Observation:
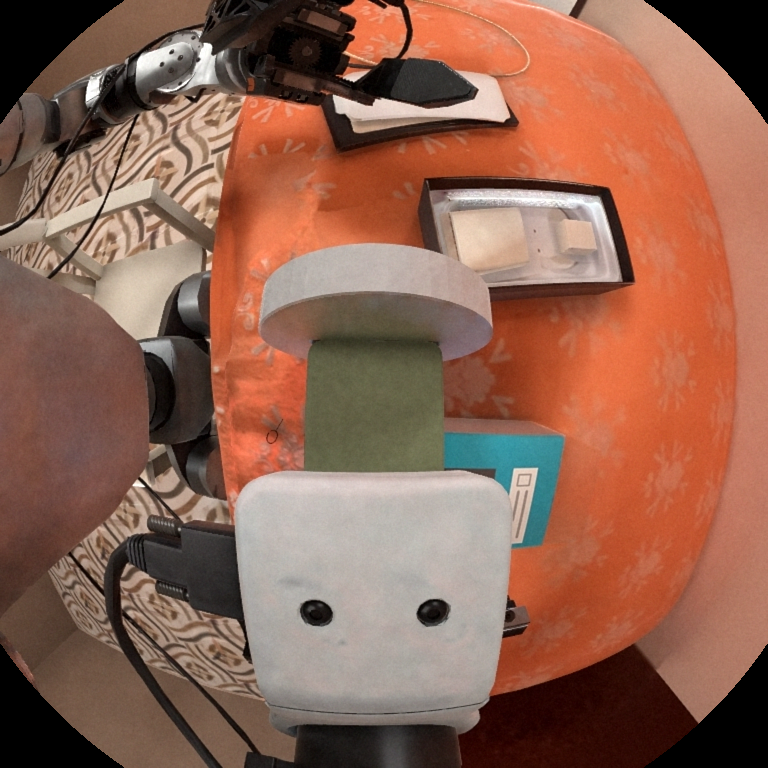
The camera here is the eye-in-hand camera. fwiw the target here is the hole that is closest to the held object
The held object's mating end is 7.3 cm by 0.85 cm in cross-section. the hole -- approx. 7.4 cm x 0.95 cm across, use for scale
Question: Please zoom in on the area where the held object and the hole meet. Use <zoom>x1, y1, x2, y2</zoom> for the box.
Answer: <zoom>260, 320, 490, 550</zoom>
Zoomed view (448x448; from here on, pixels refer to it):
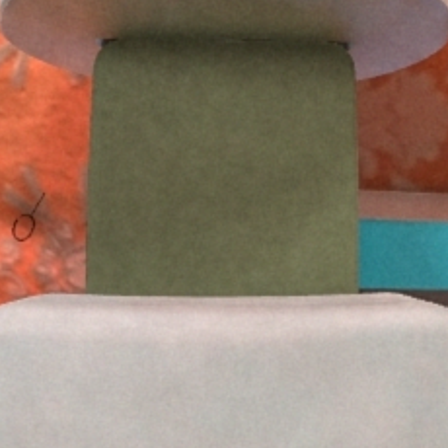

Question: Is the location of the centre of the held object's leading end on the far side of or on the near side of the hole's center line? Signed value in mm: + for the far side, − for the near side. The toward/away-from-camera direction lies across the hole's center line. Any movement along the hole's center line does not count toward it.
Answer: -2.8

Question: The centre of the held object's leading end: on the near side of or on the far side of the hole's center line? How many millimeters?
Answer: 2.8 mm to the near side

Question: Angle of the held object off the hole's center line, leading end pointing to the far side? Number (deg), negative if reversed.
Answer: 1
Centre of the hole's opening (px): (224,43)
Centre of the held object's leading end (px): (224,41)
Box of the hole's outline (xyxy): [93, 38, 356, 51]
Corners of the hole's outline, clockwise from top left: (93,38), (356,42), (349,51), (99,47)
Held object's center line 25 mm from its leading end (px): (223,130)
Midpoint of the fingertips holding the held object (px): (221,372)
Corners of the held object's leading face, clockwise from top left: (105,37), (343,39), (338,48), (110,45)
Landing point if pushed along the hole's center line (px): (224,41)
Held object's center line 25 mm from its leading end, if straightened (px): (223,130)
